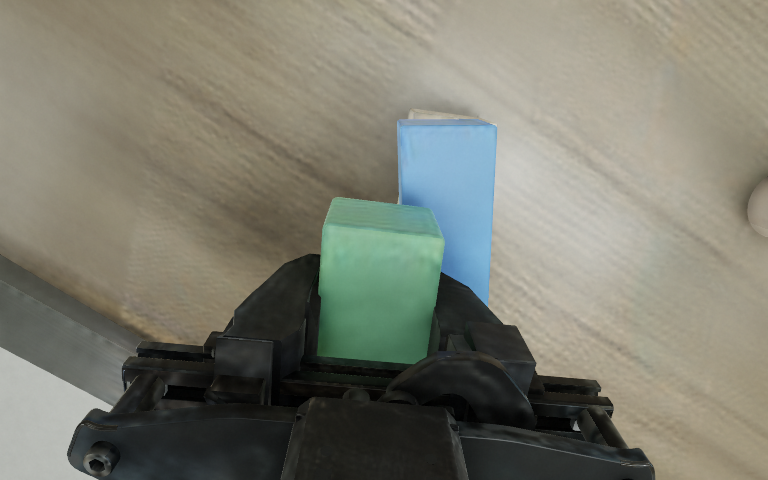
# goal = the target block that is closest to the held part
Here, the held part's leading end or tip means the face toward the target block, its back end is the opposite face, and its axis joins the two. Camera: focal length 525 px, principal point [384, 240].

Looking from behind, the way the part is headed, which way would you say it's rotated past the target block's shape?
Clockwise.
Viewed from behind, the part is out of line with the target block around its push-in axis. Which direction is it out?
Clockwise
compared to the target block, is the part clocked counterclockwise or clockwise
clockwise
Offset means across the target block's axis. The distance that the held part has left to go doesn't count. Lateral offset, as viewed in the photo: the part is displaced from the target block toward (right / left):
Left
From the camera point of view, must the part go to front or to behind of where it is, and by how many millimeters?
To front, 16.1 mm
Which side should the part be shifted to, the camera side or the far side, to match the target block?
The camera side, 16.1 mm.
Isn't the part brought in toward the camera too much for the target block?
No
